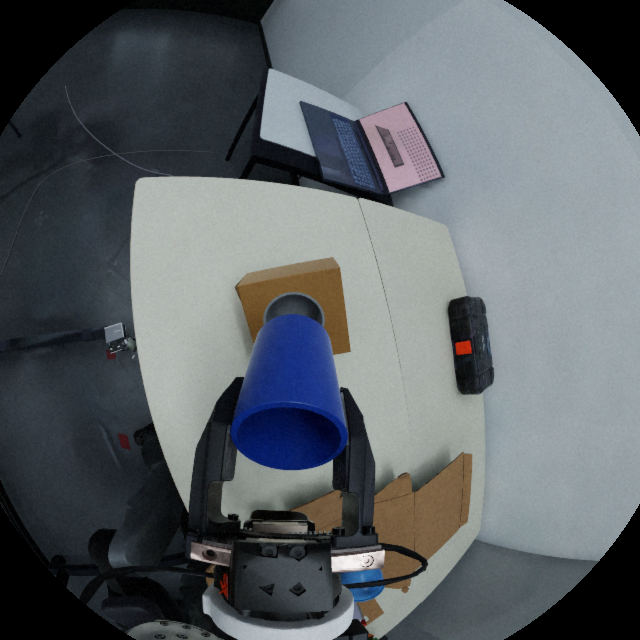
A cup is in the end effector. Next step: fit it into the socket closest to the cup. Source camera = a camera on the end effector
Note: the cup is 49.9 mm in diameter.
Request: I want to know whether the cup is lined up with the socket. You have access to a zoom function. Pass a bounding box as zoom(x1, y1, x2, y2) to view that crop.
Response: zoom(130, 230, 400, 500)
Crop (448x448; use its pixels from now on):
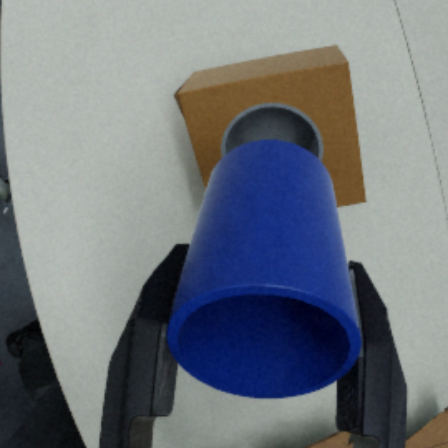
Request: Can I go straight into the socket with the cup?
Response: Not yet. Swing the cup's back end 2° towards the camera, pivoting on its leading end. Shift the cup 15.1 mm away from the camera. Then push it straight in.
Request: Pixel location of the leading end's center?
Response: (270, 196)
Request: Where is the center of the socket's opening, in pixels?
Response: (272, 151)
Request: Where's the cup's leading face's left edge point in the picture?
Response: (207, 194)
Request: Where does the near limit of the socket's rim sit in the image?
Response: (273, 106)
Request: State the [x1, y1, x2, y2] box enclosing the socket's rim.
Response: [225, 106, 319, 192]
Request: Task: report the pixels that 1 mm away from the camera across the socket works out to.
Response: 1.6
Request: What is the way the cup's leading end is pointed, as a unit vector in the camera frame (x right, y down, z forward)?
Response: [-0.06, -0.45, 0.89]
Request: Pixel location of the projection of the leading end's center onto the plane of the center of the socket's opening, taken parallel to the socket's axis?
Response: (272, 127)
